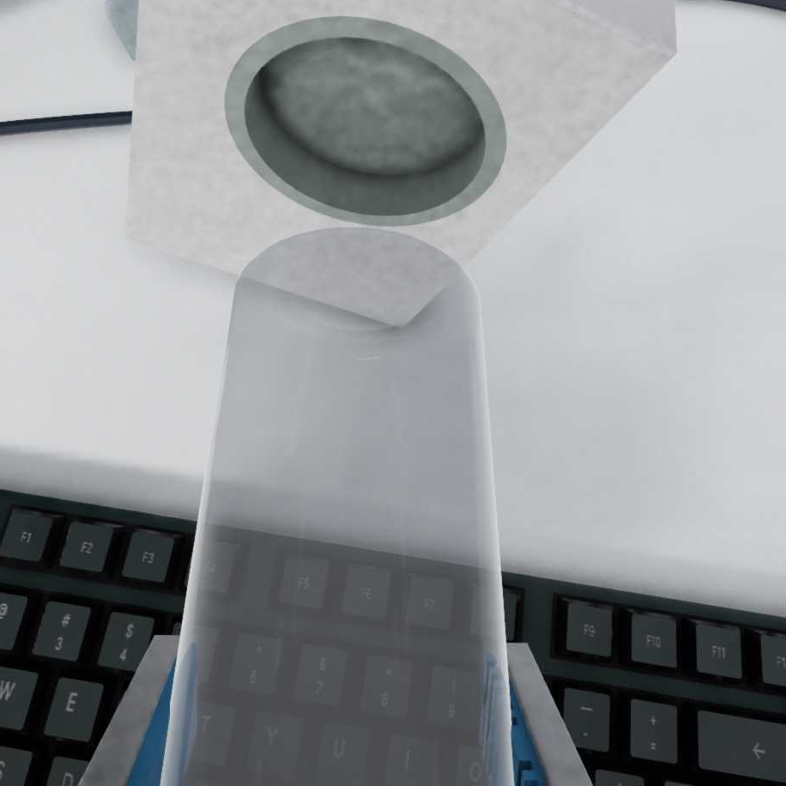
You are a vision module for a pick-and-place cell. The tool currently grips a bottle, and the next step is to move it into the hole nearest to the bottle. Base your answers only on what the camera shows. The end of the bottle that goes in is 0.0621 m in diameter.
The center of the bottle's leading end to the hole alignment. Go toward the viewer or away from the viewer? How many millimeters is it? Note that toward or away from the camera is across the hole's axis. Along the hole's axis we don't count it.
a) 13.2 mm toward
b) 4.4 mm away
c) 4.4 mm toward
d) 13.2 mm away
a
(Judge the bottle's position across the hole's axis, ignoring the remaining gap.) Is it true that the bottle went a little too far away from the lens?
Yes
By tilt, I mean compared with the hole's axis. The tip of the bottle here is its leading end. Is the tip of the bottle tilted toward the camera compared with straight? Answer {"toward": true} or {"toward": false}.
{"toward": false}
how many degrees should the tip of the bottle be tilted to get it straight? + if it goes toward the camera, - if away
+5°
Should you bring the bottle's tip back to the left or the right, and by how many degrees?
The right, 8°
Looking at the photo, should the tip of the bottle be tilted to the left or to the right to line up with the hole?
To the right.
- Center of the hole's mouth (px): [363, 140]
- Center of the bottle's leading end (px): [357, 294]
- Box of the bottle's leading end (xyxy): [245, 221, 470, 349]
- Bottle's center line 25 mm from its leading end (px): [353, 382]
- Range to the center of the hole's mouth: 18.8 cm
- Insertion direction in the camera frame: [0.17, -0.89, 0.43]
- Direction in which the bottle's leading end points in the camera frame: [0.03, -0.87, 0.49]
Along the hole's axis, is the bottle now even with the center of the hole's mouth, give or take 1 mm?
No
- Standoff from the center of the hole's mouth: 38.5 mm
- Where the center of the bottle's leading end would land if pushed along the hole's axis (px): [381, 177]
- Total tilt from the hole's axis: 9°
